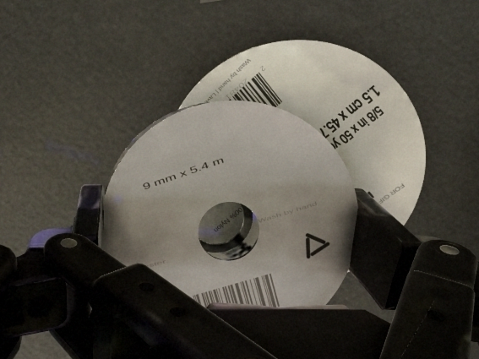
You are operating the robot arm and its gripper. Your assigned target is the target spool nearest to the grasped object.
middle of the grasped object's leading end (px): (216, 217)
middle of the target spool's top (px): (287, 171)
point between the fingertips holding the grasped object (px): (215, 200)
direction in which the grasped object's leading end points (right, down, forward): [0.00, -0.19, 0.98]
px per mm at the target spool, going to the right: 2.6

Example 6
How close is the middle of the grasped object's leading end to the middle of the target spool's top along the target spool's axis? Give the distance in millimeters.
Hard to tell from nearly end-on: probably 9 to 29 mm. A side view would help.
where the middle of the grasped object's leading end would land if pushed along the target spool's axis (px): (215, 199)

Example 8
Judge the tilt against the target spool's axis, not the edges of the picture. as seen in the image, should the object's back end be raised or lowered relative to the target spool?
it should be lowered.

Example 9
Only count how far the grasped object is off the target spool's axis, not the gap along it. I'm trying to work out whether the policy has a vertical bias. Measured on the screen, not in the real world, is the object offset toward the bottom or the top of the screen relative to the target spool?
Bottom

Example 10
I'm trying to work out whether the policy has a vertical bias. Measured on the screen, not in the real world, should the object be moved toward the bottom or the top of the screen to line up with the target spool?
Top

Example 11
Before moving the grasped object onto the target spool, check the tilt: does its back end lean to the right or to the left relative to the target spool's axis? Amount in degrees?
10 degrees right

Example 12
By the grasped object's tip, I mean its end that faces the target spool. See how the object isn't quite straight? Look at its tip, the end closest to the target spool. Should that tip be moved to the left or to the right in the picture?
Right

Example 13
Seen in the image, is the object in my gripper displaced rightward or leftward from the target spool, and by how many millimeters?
Leftward, 27.5 mm

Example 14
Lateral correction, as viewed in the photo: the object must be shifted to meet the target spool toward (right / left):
Right
